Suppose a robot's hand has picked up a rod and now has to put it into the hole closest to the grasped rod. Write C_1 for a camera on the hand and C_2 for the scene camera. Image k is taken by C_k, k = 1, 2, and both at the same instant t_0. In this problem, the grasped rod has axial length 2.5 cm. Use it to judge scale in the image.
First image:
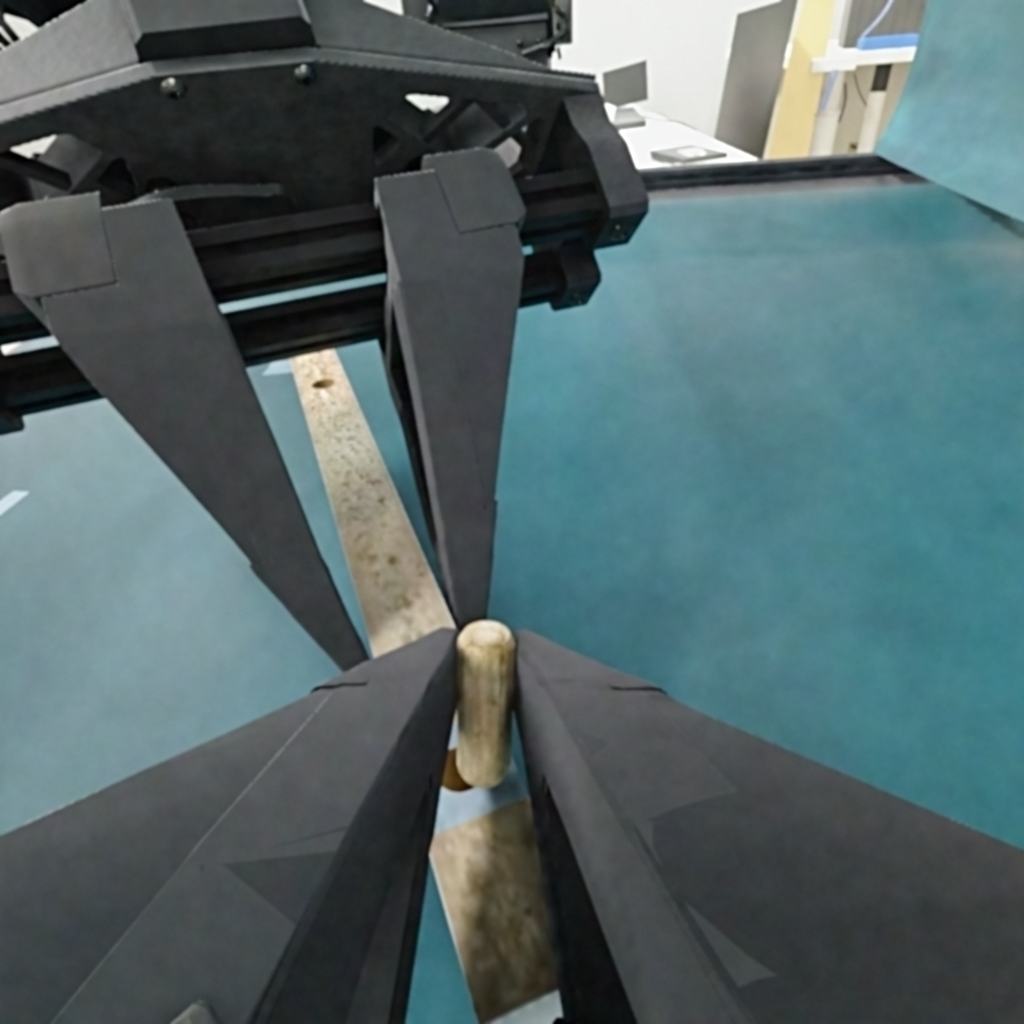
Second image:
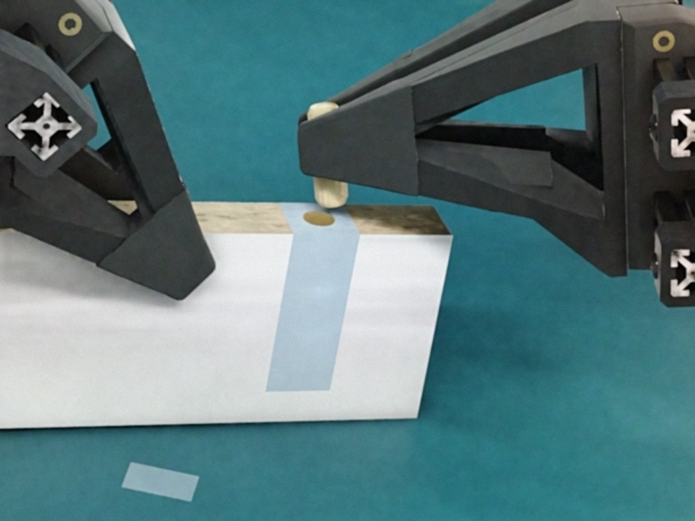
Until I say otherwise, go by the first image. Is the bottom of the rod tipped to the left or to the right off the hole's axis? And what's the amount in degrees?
8 degrees left
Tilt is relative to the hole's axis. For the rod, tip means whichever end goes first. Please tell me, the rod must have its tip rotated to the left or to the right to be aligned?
To the right.
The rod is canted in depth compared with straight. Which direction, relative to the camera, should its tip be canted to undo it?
Away from the camera
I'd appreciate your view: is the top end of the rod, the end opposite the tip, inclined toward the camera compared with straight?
No
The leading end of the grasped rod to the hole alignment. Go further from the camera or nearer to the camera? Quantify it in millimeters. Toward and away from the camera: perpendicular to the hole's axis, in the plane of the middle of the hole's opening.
3.3 mm further
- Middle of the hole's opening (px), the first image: (461, 768)
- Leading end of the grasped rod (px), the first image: (483, 771)
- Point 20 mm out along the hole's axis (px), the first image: (444, 687)
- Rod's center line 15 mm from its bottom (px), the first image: (485, 692)
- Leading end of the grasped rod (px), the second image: (332, 202)
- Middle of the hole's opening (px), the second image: (318, 218)
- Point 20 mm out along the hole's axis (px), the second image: (329, 145)
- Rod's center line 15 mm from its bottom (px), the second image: (327, 144)
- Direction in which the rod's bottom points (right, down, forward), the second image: [0.08, 0.93, 0.36]
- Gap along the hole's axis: 2.9 mm
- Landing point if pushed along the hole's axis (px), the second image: (330, 213)
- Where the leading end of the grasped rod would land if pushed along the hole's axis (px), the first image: (485, 782)
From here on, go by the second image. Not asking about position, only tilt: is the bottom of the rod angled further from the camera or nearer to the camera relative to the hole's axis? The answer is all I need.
Nearer
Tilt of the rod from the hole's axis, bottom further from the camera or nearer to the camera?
Nearer
